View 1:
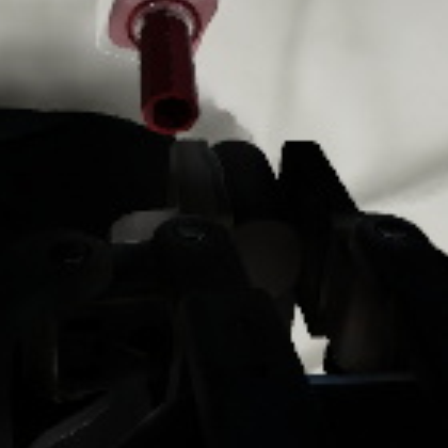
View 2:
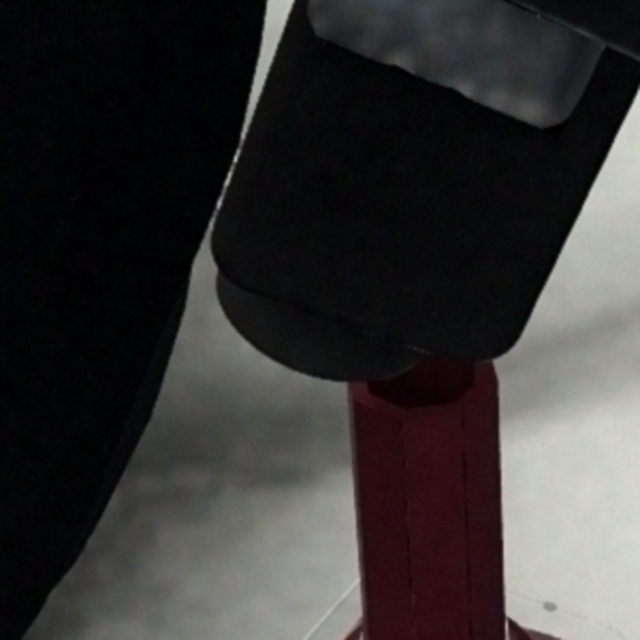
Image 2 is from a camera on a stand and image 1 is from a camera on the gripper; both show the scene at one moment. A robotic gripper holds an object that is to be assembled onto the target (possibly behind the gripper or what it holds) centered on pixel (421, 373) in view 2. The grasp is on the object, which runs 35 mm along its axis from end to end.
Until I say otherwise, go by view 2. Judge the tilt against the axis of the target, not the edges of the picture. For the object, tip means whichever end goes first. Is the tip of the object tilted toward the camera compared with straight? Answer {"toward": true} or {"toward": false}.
{"toward": false}
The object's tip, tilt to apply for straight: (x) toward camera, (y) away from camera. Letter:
x
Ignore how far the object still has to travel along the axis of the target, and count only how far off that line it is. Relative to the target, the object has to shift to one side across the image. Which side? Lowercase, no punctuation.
right
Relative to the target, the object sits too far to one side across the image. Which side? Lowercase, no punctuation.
left
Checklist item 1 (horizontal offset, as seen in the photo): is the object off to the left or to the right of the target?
Left
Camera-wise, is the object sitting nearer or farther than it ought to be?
nearer
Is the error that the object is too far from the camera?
No
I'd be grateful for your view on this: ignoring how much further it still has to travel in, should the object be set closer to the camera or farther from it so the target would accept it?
farther
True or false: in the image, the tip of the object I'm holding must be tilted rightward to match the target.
True
